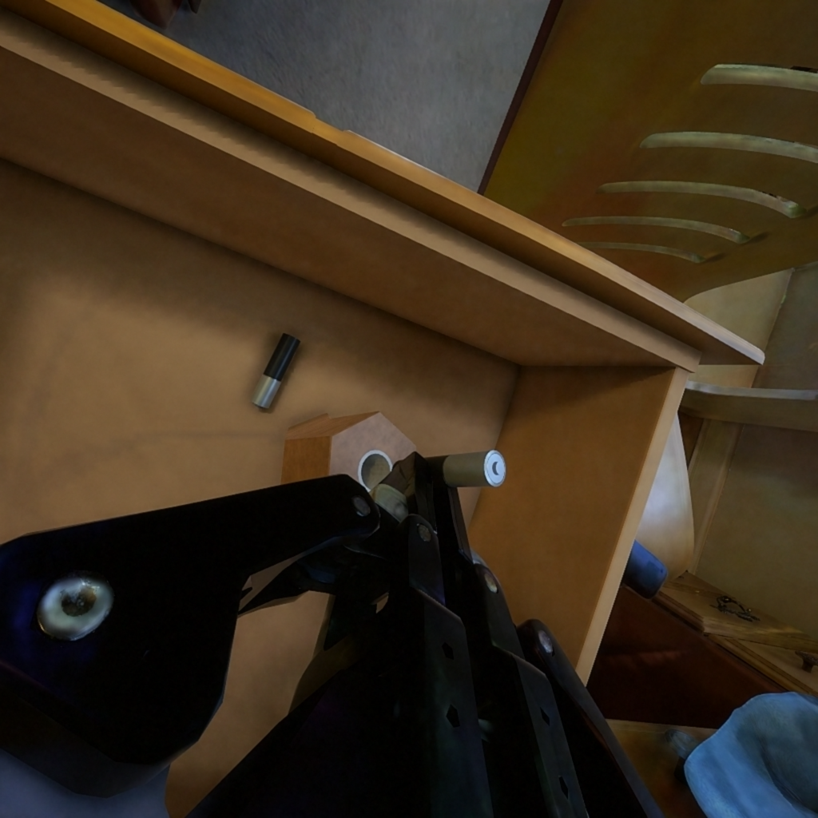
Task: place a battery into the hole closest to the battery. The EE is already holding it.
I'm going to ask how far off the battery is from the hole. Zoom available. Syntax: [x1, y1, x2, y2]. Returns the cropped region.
[310, 350, 500, 540]
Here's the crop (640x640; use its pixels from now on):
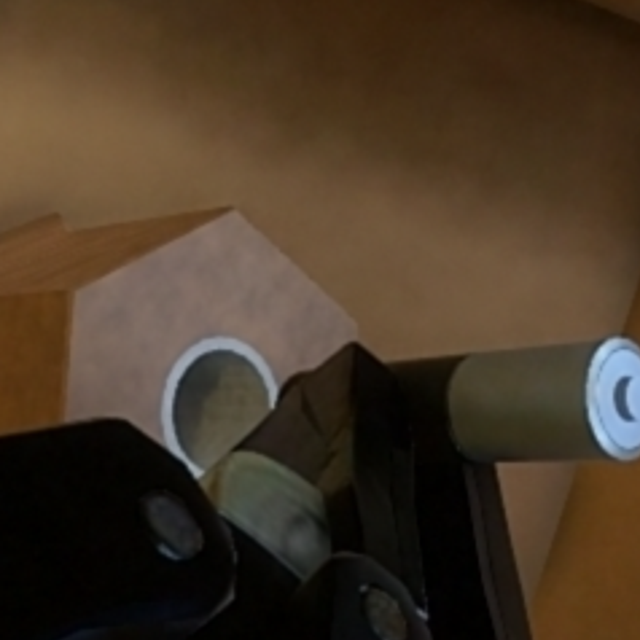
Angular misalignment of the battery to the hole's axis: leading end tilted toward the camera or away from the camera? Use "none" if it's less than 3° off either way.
none
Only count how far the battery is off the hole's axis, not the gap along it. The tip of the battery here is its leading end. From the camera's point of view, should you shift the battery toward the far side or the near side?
The far side
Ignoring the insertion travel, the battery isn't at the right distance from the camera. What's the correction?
Move it farther from the camera.
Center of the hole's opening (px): (222, 411)
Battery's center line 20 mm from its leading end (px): (437, 410)
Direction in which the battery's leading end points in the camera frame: [-0.67, 0.16, 0.73]
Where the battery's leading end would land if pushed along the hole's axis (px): (184, 412)
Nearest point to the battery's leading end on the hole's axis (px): (346, 416)
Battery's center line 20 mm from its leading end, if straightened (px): (436, 423)
